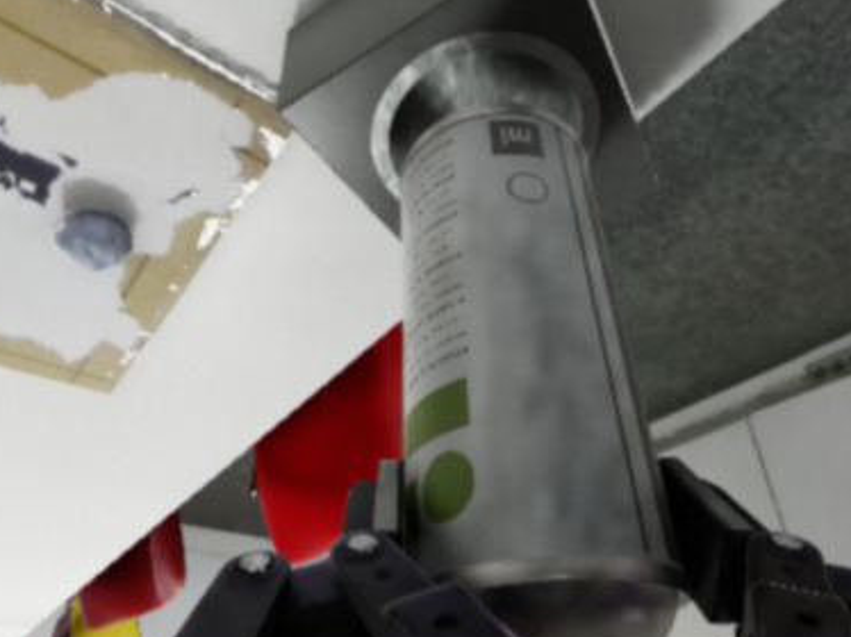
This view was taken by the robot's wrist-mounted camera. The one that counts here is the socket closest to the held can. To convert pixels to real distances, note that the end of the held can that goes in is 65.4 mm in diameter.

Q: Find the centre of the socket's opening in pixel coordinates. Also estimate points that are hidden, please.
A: (484, 143)
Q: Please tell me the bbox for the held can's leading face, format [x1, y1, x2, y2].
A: [399, 102, 587, 250]
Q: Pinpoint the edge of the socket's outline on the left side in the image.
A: (390, 161)
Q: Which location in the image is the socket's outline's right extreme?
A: (582, 125)
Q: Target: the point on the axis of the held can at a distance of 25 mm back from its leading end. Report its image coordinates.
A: (498, 238)
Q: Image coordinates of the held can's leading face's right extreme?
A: (587, 169)
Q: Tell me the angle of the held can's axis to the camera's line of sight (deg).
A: 42.1
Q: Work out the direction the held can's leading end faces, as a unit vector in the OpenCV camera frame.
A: [-0.02, -0.85, 0.52]
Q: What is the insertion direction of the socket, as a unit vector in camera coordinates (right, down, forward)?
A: [-0.03, -0.85, 0.52]
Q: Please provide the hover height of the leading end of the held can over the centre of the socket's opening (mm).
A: 18.6
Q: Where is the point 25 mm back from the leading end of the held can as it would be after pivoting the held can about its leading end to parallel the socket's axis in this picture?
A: (499, 238)
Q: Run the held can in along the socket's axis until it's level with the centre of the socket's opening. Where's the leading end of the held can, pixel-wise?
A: (487, 150)
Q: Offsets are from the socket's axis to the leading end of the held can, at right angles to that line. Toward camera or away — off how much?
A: 3.3 mm away from the camera.
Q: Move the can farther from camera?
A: No
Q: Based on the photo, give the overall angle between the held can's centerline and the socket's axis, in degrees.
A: 0.5
